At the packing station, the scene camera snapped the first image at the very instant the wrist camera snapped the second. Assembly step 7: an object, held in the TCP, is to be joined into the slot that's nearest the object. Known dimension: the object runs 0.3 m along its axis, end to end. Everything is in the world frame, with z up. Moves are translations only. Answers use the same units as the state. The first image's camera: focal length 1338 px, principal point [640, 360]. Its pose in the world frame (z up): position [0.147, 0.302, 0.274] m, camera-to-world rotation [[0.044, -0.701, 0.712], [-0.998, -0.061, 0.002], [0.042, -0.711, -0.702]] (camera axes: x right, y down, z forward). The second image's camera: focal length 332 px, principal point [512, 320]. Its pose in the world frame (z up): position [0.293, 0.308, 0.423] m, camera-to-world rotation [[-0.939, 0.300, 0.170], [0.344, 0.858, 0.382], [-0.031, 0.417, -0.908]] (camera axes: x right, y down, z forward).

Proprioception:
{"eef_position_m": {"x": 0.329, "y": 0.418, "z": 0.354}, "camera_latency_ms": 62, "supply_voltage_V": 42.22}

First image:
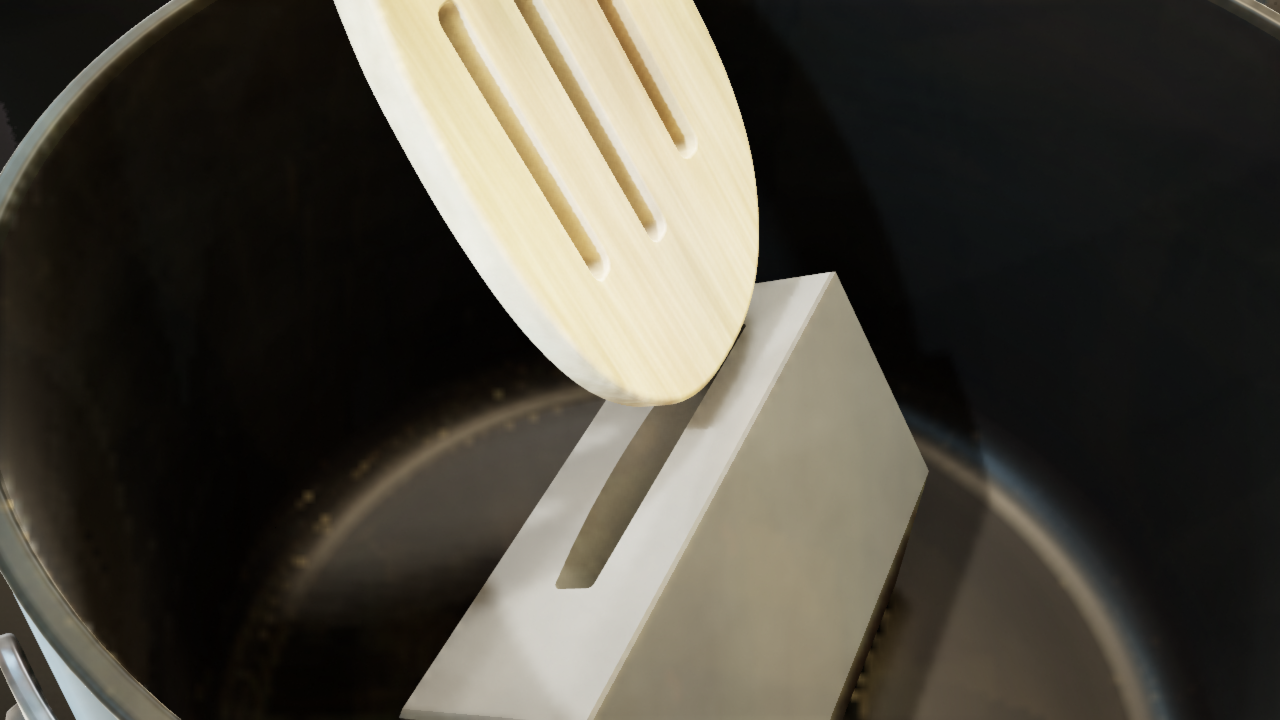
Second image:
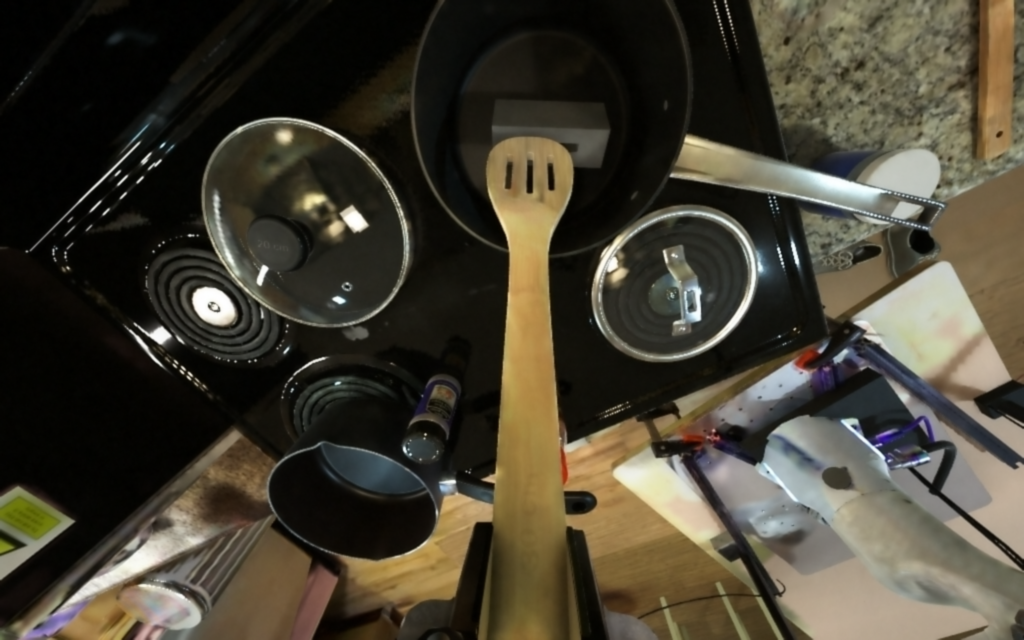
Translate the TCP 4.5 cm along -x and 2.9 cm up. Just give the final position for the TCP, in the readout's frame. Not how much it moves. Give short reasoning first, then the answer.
Now at {"x": 0.329, "y": 0.418, "z": 0.354}
Move by {"x": -0.045, "y": 0.000, "z": 0.029}
x: 0.329 - 0.045 = 0.284
y: 0.418 + 0.000 = 0.418
z: 0.354 + 0.029 = 0.383
=> {"x": 0.284, "y": 0.418, "z": 0.383}

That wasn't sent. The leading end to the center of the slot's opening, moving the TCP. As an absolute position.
{"x": 0.321, "y": 0.426, "z": 0.343}
